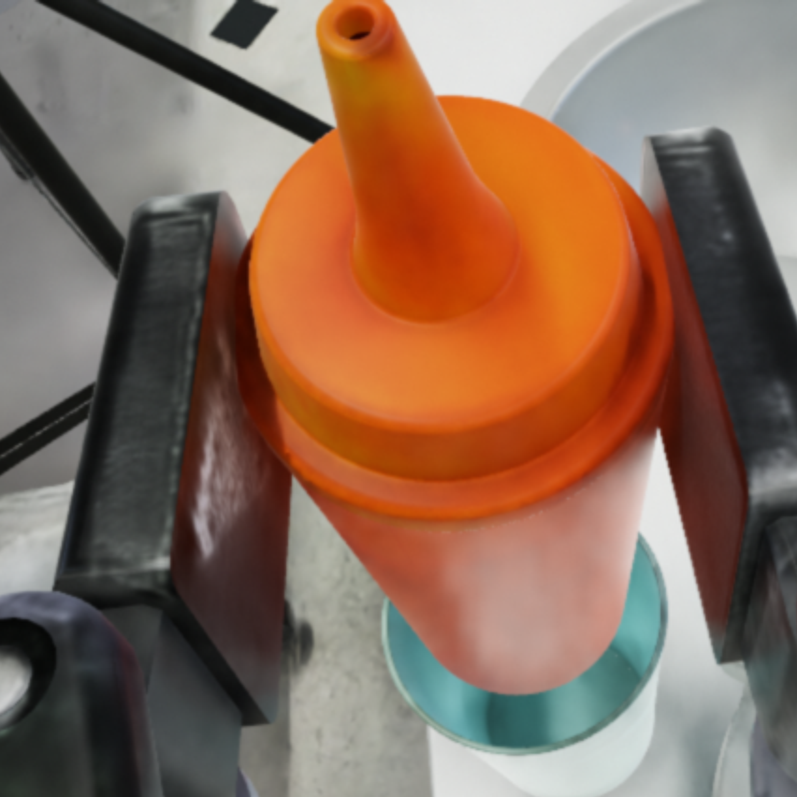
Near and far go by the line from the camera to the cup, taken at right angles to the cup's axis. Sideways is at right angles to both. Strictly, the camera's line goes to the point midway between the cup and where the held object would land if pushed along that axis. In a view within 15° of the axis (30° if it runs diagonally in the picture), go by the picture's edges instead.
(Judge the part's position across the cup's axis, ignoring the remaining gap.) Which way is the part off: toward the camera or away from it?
Away from the camera, 2 mm.
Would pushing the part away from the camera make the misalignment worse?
Yes
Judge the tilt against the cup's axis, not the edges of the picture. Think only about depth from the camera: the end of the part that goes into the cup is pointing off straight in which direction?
Away from the camera
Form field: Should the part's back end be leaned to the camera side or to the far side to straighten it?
The back end should be leaned 8° to the far side.
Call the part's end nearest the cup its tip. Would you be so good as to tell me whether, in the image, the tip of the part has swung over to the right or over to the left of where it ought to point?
It has swung 2° over to the left.
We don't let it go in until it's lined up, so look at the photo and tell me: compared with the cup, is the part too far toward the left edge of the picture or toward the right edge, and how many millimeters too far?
Toward the right edge, 1 mm
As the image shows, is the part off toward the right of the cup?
Yes
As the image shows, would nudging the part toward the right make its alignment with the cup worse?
Yes
